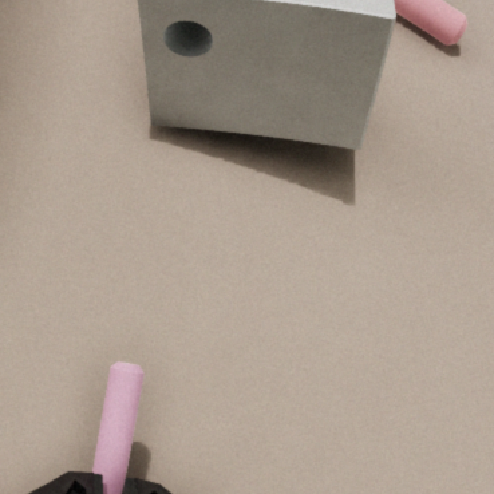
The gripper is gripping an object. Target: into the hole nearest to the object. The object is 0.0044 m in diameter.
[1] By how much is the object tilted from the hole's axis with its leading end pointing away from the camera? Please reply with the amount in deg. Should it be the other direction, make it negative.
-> -27
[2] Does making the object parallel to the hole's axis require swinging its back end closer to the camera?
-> Yes
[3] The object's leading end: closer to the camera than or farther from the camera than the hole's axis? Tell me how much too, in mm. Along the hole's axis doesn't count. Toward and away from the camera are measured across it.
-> Farther, 1 mm
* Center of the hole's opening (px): (187, 39)
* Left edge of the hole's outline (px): (163, 35)
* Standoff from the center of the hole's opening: 62 mm
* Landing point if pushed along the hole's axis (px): (185, 41)
